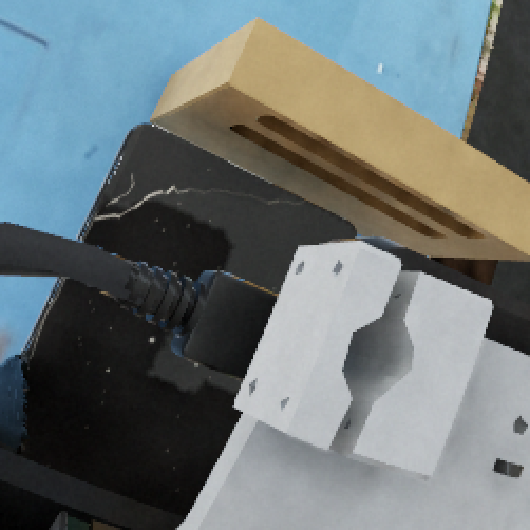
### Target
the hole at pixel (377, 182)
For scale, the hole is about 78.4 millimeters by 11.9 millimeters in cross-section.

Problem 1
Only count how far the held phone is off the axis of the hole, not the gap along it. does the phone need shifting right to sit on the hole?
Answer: yes
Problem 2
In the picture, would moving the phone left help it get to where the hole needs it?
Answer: No
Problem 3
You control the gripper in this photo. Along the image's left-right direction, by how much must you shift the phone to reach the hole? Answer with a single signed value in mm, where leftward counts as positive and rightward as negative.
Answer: -33 mm
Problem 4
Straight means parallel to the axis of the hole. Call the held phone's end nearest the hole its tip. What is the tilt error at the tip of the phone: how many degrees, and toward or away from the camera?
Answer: 4° toward the camera
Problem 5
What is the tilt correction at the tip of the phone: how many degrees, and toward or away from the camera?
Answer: 4° away from the camera
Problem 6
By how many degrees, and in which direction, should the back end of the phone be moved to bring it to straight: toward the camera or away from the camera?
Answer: 4°, toward the camera
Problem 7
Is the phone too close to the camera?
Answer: No.
